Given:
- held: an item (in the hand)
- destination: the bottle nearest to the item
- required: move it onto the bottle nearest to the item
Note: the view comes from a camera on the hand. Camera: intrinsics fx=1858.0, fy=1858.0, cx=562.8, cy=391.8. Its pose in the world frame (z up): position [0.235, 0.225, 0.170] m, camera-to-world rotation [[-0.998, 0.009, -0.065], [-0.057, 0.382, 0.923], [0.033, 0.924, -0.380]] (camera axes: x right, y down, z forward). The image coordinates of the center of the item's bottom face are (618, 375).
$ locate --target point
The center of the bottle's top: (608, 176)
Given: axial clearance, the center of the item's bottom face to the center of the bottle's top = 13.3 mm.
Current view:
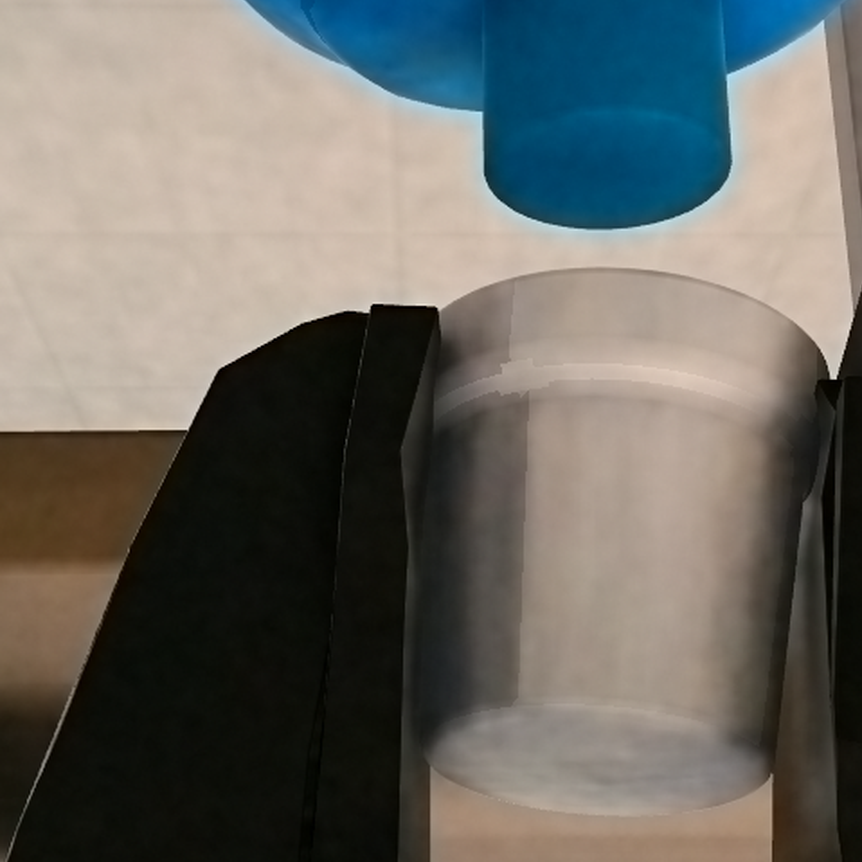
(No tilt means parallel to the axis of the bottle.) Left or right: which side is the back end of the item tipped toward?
Left
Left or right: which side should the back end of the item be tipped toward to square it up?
Right
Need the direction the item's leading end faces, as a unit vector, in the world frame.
[-0.10, 0.10, -0.99]
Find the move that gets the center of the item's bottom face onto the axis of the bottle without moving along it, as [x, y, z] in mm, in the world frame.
[0.1, -0.1, 0.0]
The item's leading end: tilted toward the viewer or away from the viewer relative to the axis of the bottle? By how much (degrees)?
6.3° away
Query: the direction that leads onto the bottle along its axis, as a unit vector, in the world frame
[0.00, 0.00, -1.00]
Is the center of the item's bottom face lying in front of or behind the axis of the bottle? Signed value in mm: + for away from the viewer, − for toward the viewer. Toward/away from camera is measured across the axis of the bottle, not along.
0.1
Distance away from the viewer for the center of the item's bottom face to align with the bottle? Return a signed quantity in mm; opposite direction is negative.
-0.1
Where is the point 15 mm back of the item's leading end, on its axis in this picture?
(604, 611)
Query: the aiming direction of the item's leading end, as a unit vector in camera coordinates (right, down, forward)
[0.07, -0.88, 0.47]
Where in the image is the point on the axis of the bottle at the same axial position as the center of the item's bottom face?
(617, 374)
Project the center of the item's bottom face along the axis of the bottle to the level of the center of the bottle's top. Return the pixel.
(609, 177)
